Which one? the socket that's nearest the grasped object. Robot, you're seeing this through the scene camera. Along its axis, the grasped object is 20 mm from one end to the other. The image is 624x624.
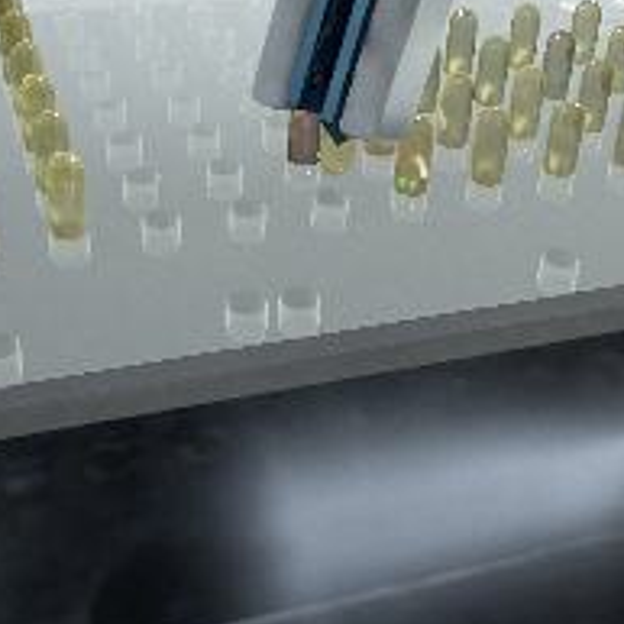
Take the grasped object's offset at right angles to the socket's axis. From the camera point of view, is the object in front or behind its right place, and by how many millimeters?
In front, 3.1 mm
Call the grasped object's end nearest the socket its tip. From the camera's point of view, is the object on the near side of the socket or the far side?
The near side.
